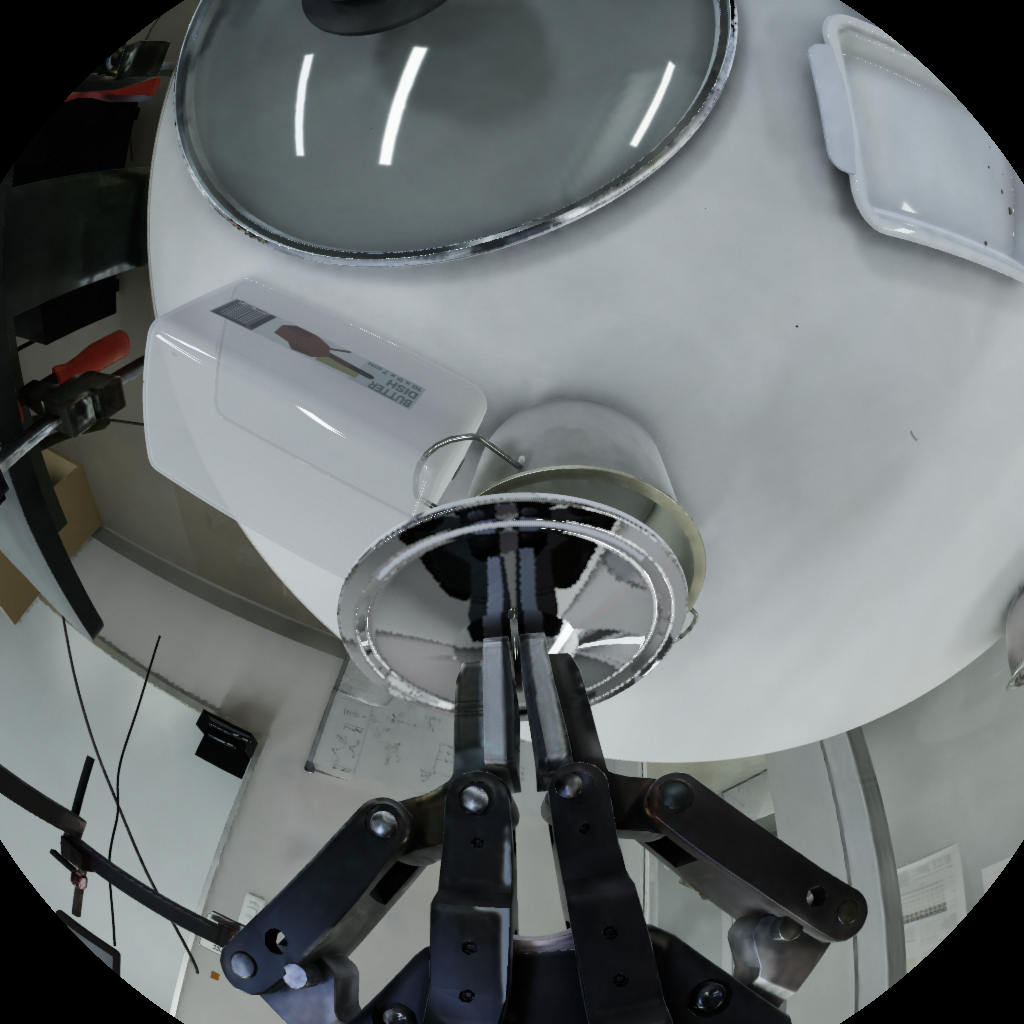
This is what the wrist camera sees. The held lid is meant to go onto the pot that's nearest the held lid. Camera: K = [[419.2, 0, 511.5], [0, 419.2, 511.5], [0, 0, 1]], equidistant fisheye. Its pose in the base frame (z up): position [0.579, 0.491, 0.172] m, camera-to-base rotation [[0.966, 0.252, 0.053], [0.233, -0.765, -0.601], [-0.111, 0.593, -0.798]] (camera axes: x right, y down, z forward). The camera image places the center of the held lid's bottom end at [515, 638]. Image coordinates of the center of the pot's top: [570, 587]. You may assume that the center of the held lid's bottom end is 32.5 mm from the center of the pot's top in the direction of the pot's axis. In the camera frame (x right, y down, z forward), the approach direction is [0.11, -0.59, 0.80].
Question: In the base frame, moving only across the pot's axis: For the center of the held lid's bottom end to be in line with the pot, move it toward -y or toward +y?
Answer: -y

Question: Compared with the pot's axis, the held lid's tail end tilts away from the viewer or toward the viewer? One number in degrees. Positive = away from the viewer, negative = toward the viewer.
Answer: 0

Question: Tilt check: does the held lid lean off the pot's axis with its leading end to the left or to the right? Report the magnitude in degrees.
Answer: 10° left

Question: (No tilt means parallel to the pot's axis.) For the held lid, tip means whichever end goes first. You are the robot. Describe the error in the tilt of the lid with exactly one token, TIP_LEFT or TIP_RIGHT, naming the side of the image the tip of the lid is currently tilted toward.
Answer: TIP_LEFT

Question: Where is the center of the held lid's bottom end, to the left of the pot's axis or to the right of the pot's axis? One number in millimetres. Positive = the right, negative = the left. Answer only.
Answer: -16.4

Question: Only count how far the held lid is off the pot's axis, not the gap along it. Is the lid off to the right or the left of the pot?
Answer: It's off to the left.

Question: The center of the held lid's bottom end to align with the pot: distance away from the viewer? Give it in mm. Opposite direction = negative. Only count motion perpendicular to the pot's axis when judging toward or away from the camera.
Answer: +11.4

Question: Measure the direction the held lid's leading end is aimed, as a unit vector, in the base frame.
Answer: [-0.16, -0.05, -0.99]

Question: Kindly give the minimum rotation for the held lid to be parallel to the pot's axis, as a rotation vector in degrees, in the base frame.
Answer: [3, -9, 0]

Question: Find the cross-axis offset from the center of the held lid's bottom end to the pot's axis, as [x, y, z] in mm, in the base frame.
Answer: [18.7, -7.0, 0.0]

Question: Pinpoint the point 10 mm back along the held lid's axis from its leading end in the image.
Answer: [517, 667]

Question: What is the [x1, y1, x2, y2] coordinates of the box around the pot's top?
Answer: [435, 467, 706, 662]

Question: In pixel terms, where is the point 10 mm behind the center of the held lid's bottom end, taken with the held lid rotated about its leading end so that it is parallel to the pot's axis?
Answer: [511, 667]

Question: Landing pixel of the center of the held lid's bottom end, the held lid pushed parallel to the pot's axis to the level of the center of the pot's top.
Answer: [525, 561]
